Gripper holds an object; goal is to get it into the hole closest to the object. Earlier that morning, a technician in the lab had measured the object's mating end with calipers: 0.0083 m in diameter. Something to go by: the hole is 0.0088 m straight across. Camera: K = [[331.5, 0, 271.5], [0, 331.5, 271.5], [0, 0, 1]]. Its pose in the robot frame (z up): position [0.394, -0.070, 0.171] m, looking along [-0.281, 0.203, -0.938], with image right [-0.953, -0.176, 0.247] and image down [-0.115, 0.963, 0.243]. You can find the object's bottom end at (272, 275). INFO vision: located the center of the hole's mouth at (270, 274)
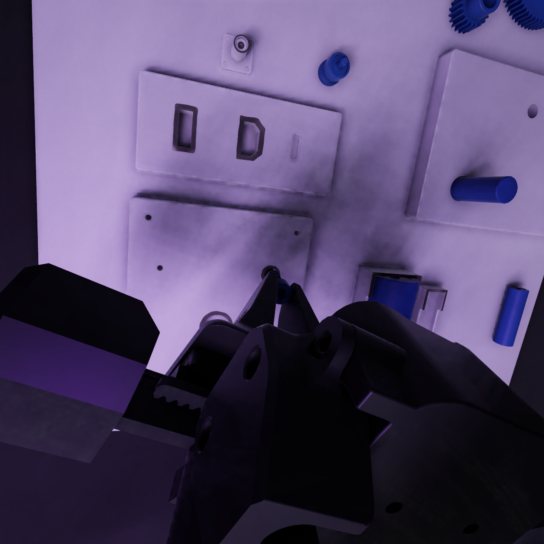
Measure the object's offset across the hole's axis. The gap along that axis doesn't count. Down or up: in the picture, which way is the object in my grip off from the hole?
up

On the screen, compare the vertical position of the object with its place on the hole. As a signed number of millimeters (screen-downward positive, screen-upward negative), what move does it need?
+2 mm

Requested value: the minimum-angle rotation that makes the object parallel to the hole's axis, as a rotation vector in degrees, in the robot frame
[6, -6, 0]

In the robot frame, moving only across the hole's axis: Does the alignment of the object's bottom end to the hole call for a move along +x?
no

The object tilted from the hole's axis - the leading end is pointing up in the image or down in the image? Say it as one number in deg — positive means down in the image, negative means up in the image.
-5

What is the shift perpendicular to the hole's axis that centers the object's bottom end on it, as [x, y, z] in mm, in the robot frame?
[-1.6, 1.7, 0.0]

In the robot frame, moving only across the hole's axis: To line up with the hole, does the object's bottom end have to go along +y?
yes

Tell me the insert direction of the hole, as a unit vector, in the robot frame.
[0.00, 0.00, -1.00]

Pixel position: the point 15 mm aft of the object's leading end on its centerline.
(276, 284)

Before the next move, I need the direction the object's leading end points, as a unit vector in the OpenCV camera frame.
[-0.13, -0.33, 0.94]

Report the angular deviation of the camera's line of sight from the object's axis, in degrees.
21

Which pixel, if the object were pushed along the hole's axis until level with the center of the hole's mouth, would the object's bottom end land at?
(268, 272)
